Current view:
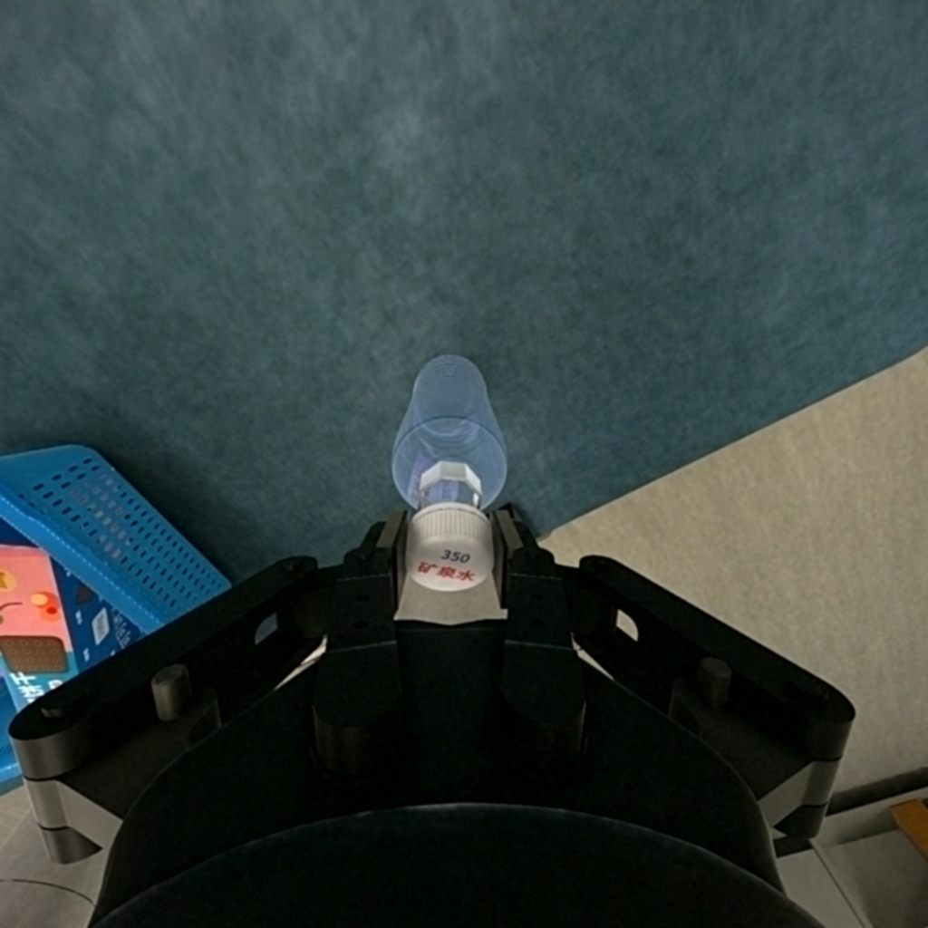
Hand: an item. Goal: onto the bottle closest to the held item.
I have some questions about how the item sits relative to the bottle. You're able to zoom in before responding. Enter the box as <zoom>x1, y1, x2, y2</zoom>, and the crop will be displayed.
<zoom>370, 460, 520, 610</zoom>
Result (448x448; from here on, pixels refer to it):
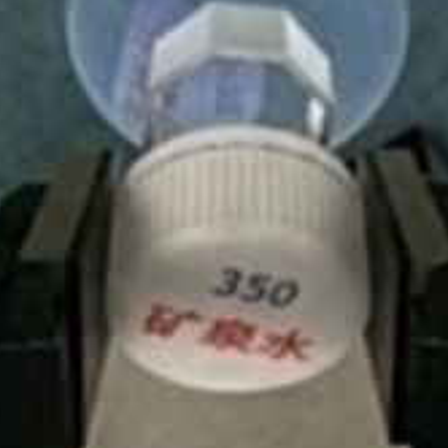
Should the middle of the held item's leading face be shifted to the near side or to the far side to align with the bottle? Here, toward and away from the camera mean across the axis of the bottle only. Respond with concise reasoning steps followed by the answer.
Leading end at (238,213), bottle at (237,130)
Gap along the axis ≈ 10.0 mm
Pushed straight on, it lands at (238,170)
Its miss has a component of 39.7 px to the far side
Scale that way ≈ 6.02 px/mm
Offset = 39.7 / 6.02 = 6.6 mm
Answer: Near side
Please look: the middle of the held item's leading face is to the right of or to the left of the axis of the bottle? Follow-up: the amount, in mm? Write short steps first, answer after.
Leading end at (238,213), bottle at (237,130)
Gap along the axis ≈ 10.0 mm
Pushed straight on, it lands at (238,170)
Its miss has a component of 1.0 px right
Scale that way ≈ 7.15 px/mm
Offset = 1.0 / 7.15 = 0.1 mm
Answer: 0.1 mm right
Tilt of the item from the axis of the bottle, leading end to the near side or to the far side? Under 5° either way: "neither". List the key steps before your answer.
If it were straight, the item would be seen about 37° from end-on
It's seen about 49° from end-on
Its rear end leans 49 - 37 = 12° to the far side, so its leading end points to the near side
Answer: Near side
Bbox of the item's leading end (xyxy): [114, 124, 361, 291]
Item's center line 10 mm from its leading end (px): (238,274)
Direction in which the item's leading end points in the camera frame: [-0.03, -0.62, 0.78]
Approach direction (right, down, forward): [-0.03, -0.45, 0.89]
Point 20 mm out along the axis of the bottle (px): (237,219)
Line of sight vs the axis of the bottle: 33°
